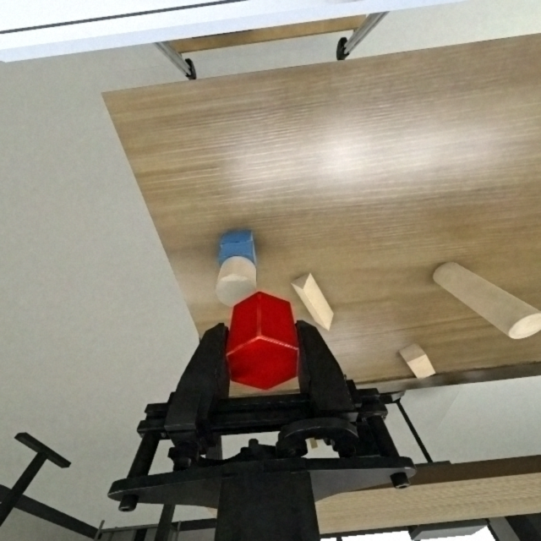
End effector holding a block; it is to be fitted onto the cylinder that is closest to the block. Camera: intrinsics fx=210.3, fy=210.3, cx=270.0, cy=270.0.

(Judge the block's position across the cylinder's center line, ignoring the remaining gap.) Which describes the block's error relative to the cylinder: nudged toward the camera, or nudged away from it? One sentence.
It's nudged away from the camera.

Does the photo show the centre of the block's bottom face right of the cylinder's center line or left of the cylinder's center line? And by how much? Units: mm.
right, 20.2 mm

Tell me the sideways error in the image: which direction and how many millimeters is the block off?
Right, 20.2 mm

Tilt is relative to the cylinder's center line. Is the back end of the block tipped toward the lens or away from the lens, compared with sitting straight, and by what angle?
Toward the lens, 2°

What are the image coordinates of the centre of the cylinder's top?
[235, 291]

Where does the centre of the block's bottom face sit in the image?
[262, 316]

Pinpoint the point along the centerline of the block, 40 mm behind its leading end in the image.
[262, 366]

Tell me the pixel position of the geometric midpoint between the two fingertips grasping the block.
[262, 334]

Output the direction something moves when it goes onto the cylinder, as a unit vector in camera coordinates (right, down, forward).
[-0.04, -0.50, 0.86]

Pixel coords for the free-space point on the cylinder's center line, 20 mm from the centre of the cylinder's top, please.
[232, 310]

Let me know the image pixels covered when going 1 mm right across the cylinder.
1.4

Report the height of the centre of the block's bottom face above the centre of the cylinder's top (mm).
13.8 mm

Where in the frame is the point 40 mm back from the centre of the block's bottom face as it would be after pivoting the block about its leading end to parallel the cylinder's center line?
[263, 368]

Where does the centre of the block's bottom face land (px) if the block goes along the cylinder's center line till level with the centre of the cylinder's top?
[262, 303]
